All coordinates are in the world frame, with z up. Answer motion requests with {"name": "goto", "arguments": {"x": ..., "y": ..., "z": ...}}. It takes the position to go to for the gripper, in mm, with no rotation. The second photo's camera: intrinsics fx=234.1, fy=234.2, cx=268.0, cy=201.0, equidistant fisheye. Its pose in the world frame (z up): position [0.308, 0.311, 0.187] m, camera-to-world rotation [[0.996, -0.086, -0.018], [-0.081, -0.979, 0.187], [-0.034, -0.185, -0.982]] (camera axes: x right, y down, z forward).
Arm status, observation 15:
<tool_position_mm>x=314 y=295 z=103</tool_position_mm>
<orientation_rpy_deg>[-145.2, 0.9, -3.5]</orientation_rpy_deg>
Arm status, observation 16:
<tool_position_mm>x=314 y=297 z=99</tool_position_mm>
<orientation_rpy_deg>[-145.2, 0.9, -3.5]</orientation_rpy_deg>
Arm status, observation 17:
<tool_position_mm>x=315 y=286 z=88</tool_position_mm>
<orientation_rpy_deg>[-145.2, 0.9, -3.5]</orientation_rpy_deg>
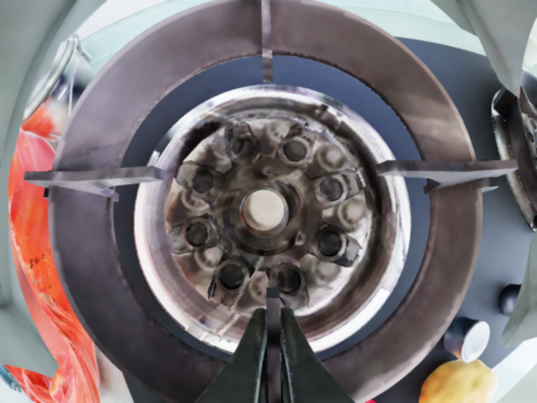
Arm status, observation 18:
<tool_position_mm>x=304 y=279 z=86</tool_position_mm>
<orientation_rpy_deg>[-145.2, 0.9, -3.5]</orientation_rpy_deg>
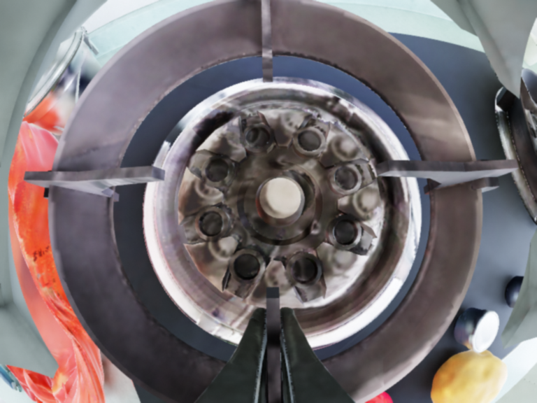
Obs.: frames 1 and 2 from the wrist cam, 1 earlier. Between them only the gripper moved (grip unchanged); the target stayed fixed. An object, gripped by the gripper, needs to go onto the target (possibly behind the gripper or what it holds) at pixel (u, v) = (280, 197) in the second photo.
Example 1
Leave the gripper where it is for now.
{"name": "goto", "arguments": {"x": 304, "y": 279, "z": 86}}

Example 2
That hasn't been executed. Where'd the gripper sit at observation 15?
x=314 y=295 z=103

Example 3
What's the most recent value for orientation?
[-145.2, 0.9, -3.5]
